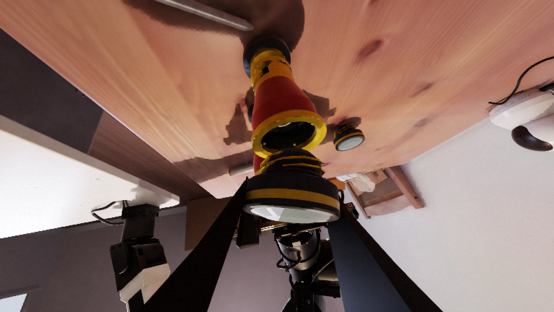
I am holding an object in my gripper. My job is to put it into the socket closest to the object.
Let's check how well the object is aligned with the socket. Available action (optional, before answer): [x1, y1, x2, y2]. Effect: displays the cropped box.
[200, 60, 370, 230]
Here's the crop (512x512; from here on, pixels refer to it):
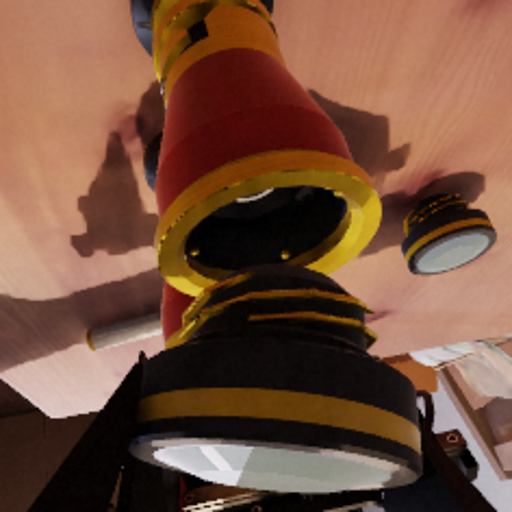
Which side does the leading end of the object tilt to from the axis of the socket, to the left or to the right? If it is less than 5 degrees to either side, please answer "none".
right
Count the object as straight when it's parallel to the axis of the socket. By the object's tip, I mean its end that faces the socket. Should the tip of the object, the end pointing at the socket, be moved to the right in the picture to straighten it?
No
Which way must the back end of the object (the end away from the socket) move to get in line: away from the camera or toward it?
Away from the camera
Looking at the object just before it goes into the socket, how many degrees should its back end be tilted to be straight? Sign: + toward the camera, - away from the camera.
-4°
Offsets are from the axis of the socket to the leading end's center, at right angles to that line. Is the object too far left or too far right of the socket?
left
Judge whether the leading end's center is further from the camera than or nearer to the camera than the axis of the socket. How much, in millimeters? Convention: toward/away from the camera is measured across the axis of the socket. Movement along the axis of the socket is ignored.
5.9 mm nearer
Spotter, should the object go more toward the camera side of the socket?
No
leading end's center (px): x=279, y=296
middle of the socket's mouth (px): x=270, y=248
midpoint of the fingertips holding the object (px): x=274, y=396
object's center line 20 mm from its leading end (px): x=274, y=387
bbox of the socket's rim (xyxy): [179, 188, 360, 292]
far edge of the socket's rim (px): x=280, y=286
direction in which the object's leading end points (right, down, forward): [0.10, -0.88, 0.46]
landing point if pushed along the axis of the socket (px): x=263, y=236
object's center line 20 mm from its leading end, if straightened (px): x=304, y=386
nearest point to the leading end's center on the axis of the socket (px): x=286, y=305
